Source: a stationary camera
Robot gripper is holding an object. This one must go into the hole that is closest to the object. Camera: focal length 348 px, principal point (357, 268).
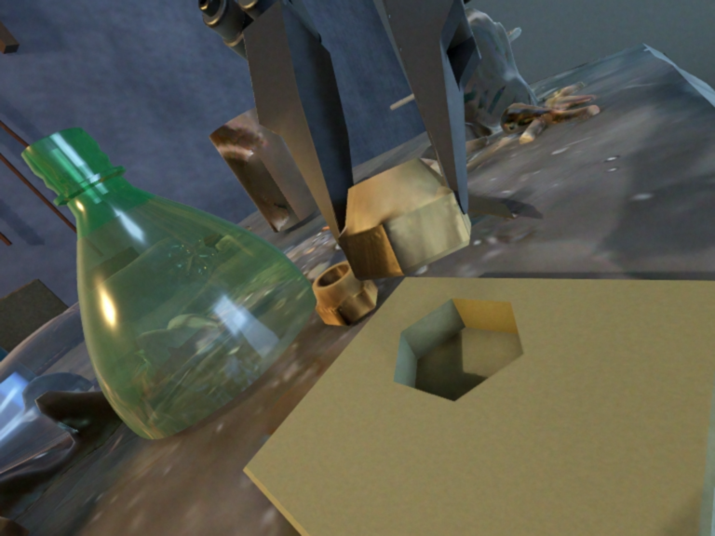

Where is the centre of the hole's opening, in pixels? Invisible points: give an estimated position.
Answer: (452, 341)
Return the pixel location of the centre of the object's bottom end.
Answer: (416, 254)
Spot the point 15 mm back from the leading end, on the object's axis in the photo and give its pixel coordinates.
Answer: (389, 189)
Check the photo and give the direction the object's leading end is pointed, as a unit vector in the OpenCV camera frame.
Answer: [0.40, 0.90, 0.18]
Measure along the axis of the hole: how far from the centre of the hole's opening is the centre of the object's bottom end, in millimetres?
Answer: 23.6 mm
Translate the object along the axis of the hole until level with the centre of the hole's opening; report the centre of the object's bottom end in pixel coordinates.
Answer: (456, 333)
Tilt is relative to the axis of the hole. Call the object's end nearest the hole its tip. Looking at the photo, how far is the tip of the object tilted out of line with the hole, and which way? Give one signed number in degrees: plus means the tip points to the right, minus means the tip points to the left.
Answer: -5°
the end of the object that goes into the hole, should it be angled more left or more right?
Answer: right
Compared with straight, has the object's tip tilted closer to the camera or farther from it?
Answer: Closer to the camera.
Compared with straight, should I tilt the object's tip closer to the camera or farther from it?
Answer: Farther from the camera.
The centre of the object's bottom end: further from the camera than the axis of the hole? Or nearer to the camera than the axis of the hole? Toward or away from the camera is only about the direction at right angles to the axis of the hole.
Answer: further
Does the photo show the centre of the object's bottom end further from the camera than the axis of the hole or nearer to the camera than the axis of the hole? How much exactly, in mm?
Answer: further, 1.9 mm
